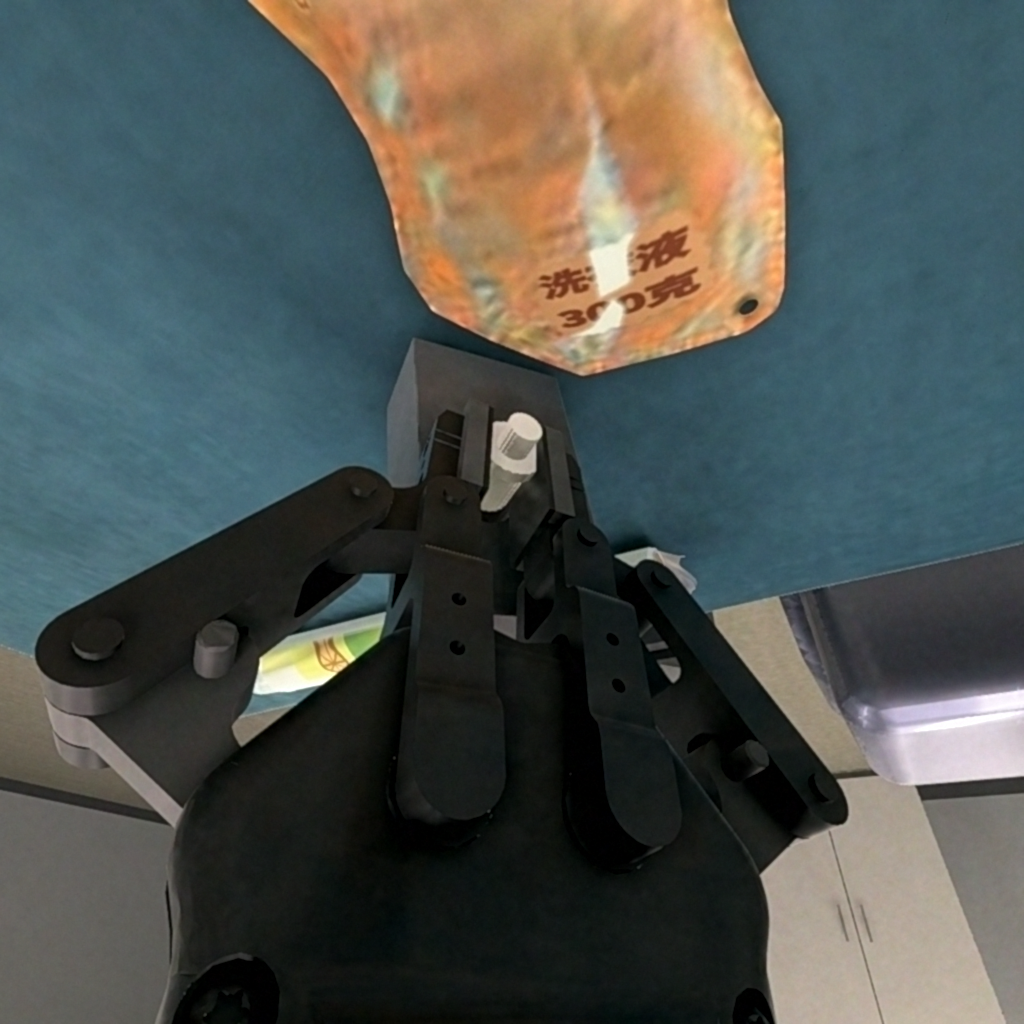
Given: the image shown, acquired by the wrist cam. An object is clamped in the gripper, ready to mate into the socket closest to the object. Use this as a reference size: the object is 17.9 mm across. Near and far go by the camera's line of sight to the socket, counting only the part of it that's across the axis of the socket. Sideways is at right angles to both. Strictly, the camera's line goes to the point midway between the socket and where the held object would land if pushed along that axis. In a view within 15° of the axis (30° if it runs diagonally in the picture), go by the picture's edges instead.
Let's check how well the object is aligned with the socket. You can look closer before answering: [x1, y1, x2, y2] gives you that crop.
[390, 440, 540, 590]
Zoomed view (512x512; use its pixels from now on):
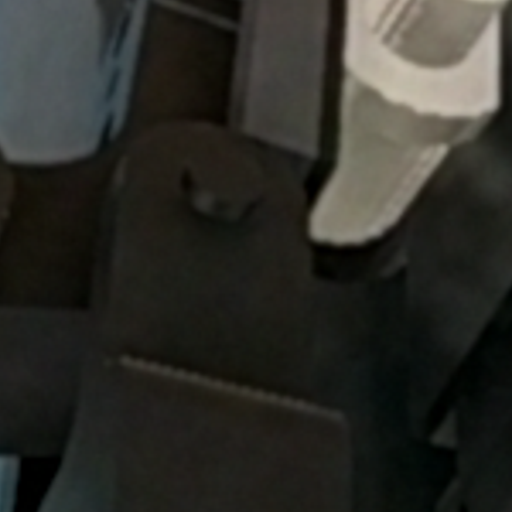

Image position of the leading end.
(318, 174)

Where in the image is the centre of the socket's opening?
(322, 191)

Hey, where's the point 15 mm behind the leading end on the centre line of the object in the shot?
(392, 63)

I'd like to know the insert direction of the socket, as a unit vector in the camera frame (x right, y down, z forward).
[-0.42, 0.56, 0.71]

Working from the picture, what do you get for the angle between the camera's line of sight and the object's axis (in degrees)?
44

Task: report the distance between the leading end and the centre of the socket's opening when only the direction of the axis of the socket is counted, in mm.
3.2

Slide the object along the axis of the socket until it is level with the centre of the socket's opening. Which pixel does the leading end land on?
(304, 196)

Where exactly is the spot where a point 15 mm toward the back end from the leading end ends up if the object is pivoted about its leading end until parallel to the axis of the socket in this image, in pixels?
(392, 62)

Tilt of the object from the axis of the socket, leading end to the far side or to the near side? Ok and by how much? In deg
0 deg

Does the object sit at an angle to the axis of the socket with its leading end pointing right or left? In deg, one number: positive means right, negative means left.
0

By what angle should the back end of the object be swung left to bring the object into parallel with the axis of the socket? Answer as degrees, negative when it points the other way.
0

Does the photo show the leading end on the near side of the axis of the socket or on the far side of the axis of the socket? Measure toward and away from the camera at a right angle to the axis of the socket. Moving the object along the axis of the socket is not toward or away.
Near side
